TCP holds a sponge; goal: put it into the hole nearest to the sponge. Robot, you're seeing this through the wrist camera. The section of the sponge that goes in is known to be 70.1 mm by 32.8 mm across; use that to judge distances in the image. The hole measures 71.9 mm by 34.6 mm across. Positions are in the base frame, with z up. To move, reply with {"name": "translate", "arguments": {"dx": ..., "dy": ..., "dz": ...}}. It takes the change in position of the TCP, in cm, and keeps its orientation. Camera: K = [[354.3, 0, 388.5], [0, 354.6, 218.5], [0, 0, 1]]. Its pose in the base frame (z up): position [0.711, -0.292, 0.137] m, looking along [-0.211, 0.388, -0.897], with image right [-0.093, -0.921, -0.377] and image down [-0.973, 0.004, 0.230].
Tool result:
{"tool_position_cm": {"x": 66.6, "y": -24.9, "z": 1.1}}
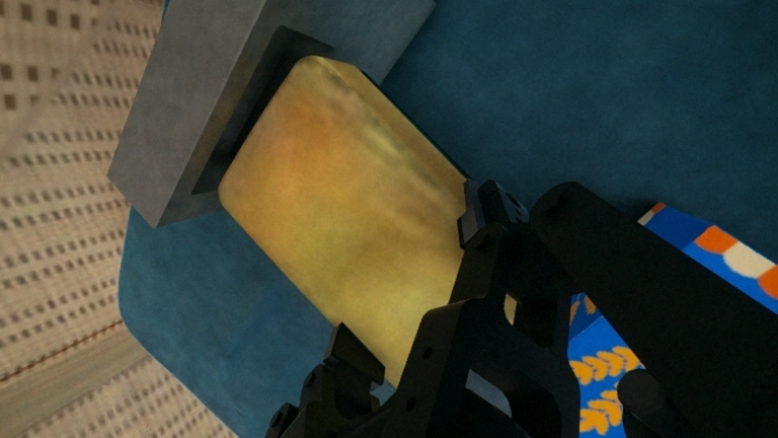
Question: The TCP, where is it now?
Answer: {"x": 66.6, "y": -24.9, "z": 1.1}

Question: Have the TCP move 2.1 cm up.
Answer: {"name": "translate", "arguments": {"dx": 0.0, "dy": 0.0, "dz": 2.1}}

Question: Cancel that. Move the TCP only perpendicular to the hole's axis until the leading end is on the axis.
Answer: {"name": "translate", "arguments": {"dx": -0.1, "dy": 0.1, "dz": 0.3}}
